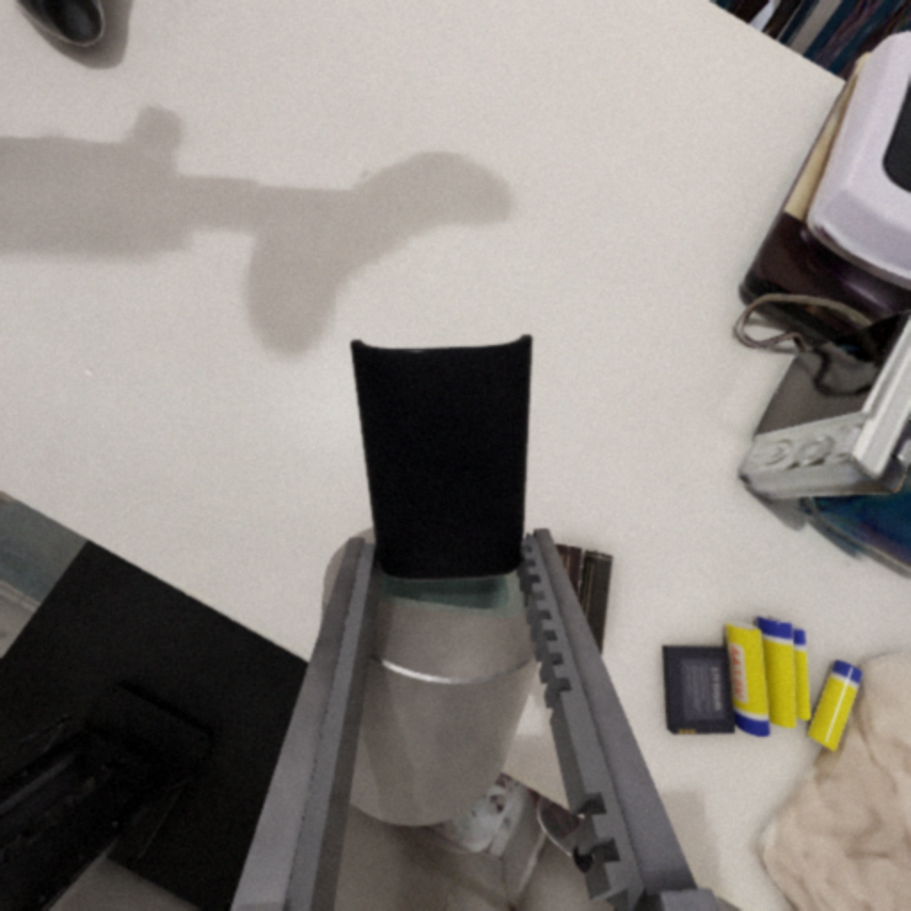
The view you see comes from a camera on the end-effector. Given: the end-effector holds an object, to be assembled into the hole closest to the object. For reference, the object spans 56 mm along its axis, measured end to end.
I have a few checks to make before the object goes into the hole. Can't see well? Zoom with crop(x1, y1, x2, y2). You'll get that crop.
crop(120, 210, 670, 760)
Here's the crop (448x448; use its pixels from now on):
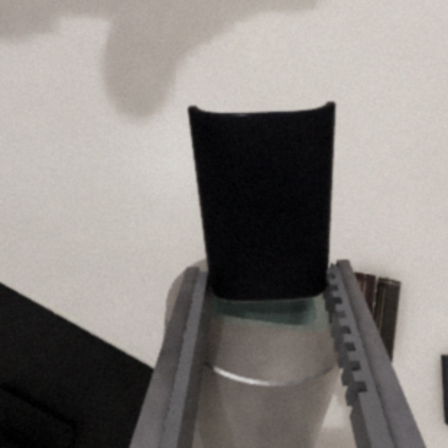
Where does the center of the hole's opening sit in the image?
(262, 298)
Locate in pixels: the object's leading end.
(269, 288)
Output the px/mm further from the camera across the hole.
1.8
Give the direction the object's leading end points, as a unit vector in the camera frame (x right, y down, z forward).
[0.03, 0.94, 0.34]
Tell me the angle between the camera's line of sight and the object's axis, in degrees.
53°
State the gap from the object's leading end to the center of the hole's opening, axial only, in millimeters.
10.7 mm
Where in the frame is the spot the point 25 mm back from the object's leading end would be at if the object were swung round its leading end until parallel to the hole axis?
(285, 216)
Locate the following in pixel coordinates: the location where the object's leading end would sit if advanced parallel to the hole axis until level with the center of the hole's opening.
(263, 315)
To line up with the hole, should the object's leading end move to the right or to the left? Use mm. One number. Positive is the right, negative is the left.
-1.5
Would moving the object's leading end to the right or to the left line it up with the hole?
left
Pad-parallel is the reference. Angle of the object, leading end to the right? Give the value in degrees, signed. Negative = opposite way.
0
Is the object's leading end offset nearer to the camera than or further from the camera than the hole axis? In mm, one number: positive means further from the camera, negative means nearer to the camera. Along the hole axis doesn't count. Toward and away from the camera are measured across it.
-8.4
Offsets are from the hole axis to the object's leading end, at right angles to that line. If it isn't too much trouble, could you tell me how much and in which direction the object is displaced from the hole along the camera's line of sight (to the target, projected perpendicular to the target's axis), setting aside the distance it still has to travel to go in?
8.4 mm toward the camera
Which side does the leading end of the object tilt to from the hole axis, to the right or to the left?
right
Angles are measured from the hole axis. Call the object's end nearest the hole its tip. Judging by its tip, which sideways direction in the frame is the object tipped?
Right
